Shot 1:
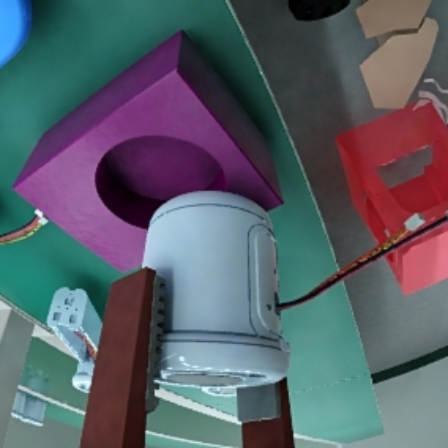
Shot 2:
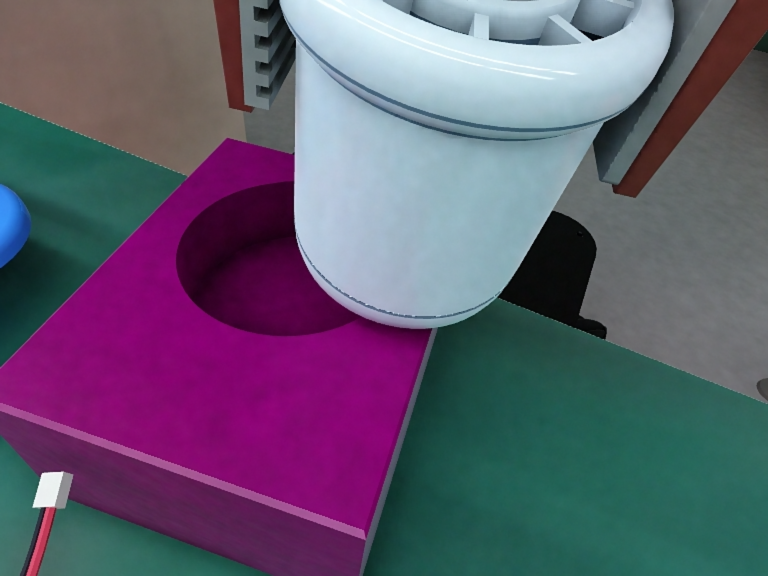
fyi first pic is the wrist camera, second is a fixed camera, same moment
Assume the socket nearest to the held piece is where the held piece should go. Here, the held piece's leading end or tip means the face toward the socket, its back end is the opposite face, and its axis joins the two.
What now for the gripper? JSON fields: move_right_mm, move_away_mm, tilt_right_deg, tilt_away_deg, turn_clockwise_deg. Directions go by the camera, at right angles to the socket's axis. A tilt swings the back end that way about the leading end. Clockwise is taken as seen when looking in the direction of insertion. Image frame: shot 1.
{"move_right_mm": -21.4, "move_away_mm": -15.0, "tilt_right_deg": 2, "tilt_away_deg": -9, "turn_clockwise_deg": 0}
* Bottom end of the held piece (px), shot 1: (211, 224)
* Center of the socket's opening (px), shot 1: (159, 189)
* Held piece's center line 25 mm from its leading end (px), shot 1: (209, 279)
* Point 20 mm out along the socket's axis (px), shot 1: (155, 227)
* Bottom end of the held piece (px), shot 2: (404, 242)
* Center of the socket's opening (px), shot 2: (292, 247)
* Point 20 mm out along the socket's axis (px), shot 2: (289, 177)
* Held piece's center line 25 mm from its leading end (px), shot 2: (426, 161)
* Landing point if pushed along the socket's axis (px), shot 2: (402, 255)
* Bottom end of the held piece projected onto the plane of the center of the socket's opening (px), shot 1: (211, 216)
